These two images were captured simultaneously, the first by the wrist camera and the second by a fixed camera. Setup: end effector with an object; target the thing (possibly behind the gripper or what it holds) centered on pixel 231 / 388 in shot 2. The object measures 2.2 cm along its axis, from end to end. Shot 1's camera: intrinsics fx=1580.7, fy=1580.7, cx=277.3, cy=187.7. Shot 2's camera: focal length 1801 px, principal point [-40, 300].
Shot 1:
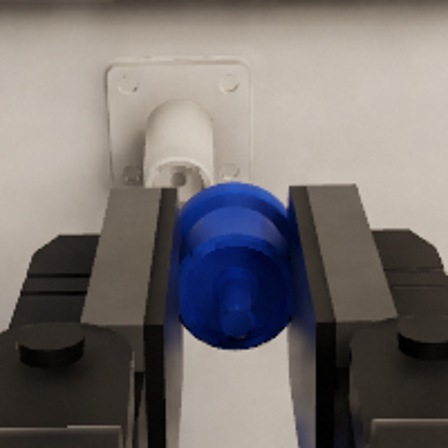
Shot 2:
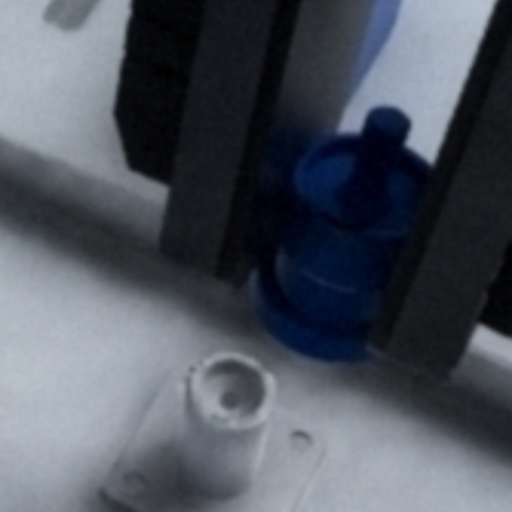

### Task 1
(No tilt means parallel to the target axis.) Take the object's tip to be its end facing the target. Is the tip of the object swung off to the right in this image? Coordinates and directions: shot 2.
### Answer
No.

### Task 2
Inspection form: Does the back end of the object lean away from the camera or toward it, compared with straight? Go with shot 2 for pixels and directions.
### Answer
The back end leans 10° away from the camera.

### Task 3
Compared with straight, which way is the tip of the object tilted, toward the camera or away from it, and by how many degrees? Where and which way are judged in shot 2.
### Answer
Toward the camera, 10°

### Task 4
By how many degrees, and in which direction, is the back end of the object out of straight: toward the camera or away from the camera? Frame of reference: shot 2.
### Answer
10°, away from the camera

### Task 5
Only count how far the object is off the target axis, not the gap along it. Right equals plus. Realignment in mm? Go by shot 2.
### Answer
-7 mm

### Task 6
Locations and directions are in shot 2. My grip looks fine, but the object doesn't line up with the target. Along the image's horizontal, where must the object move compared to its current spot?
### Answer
To the left of it.

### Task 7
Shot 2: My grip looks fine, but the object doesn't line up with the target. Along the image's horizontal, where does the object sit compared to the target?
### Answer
To the right of it.
